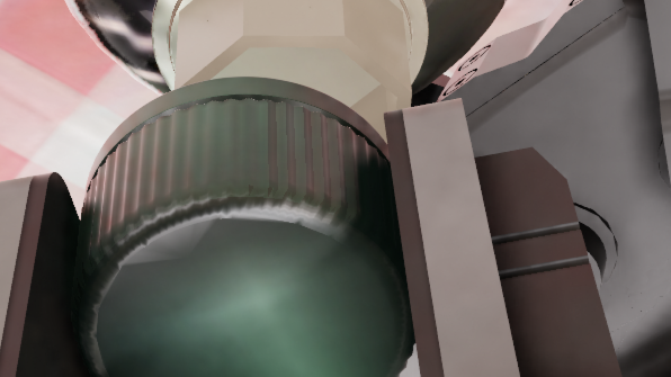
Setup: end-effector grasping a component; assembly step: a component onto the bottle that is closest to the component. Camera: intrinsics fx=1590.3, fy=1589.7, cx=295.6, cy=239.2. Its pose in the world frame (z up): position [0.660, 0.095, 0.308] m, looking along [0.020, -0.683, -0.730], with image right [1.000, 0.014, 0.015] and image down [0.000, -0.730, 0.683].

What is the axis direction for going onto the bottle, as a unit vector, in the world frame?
[0.00, 0.00, -1.00]

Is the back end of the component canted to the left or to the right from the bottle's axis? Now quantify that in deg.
0 deg

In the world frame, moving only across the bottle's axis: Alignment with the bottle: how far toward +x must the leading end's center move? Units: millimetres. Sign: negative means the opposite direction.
4.4

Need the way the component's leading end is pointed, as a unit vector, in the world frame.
[-0.01, -0.09, -1.00]

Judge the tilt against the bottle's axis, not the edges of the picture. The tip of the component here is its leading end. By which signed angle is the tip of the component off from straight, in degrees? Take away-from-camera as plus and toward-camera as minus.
+5°

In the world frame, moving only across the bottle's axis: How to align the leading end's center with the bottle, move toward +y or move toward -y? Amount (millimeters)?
0.2 mm +y

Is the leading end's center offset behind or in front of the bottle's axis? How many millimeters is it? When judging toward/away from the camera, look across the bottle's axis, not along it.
0.2 mm behind

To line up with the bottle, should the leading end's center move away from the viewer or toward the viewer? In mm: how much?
0.2 mm toward

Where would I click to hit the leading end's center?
(245, 211)

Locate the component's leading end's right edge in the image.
(406, 210)

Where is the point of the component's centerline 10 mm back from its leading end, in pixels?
(245, 279)

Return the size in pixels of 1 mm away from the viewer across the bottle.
8.0

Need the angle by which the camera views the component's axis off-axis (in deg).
37

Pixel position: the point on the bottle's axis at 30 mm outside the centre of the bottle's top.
(296, 356)

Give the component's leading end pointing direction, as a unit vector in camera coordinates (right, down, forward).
[-0.02, -0.61, 0.79]

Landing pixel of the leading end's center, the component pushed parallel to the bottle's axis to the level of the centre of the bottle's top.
(246, 132)

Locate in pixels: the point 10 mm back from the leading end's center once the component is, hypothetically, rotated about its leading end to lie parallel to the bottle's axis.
(245, 287)
